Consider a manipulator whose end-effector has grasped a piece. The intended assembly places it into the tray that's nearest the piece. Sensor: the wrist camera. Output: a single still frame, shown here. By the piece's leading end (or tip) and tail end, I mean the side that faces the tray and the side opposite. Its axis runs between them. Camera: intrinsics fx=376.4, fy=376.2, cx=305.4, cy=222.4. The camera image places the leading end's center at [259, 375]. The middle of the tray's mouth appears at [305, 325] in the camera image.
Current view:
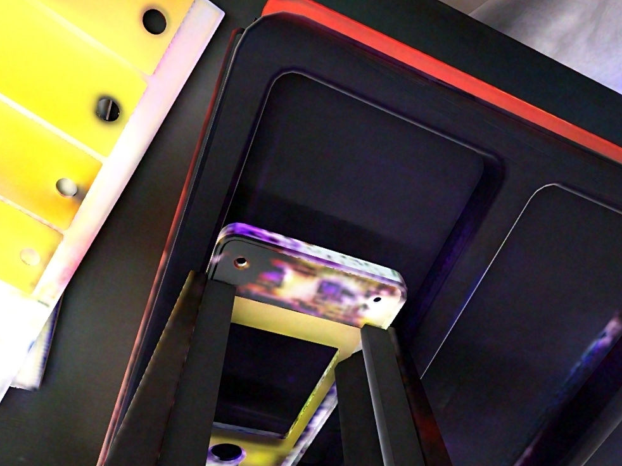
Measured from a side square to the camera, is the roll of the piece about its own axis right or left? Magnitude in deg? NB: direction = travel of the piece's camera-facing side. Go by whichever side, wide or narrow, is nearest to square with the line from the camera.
Right, 16 deg
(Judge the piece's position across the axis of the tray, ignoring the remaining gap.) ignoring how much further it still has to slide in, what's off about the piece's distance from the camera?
it's too far
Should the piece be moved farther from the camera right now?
No
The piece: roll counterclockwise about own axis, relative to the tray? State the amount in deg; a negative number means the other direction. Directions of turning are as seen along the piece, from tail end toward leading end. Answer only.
1
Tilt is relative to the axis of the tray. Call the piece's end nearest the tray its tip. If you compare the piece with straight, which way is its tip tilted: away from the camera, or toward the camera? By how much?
Toward the camera, 10 degrees
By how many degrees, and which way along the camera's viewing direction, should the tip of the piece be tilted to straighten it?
10° away from the camera
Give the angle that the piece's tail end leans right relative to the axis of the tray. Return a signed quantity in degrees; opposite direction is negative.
1
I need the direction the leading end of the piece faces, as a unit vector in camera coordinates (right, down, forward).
[-0.06, -0.49, 0.87]
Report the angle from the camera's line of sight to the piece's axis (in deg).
51 deg
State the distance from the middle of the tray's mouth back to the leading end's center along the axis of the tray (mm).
10.6 mm
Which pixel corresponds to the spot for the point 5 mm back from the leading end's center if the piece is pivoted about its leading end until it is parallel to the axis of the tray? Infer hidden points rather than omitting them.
[258, 386]
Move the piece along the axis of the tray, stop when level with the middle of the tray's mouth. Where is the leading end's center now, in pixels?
[261, 353]
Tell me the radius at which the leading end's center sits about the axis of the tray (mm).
18.9 mm
